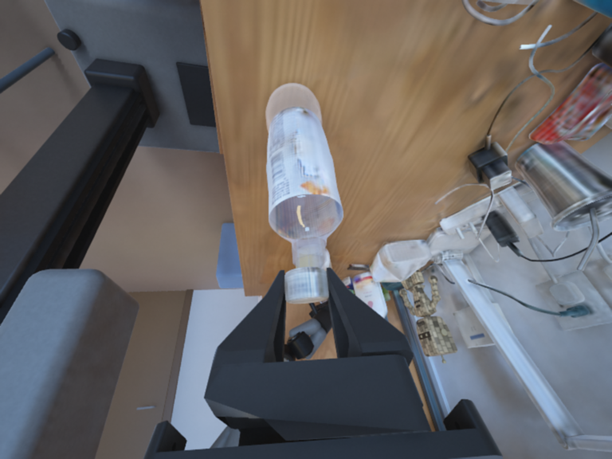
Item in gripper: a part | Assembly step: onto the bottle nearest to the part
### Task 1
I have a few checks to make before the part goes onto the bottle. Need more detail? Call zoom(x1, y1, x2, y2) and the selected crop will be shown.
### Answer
zoom(250, 230, 350, 330)
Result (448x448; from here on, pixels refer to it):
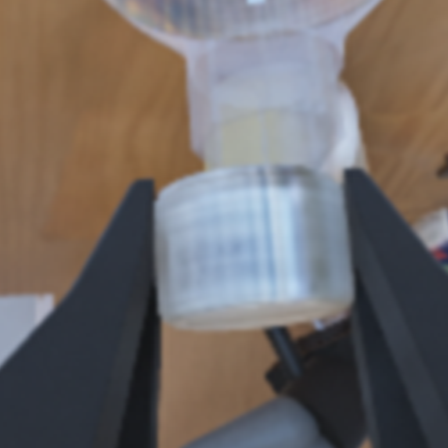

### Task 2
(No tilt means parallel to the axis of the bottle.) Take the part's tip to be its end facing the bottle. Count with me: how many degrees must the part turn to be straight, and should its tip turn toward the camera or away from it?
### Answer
10 degrees, away from the camera.

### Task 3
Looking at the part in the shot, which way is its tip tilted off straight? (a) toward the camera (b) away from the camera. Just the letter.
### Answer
a

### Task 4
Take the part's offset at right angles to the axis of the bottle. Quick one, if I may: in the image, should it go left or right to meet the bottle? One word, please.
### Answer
right

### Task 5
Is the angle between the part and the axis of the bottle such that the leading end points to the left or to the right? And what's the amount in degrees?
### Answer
Right, 1 degree

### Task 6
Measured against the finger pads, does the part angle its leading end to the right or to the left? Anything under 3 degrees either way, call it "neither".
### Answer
neither
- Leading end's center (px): (246, 187)
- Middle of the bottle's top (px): (269, 143)
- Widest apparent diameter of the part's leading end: 177 px
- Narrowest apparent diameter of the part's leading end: 44 px
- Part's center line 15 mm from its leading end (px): (255, 286)
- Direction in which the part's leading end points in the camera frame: [-0.09, -0.91, 0.41]
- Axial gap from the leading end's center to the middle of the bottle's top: 6.6 mm
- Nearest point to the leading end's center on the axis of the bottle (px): (274, 182)
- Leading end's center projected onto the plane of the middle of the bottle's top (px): (242, 148)
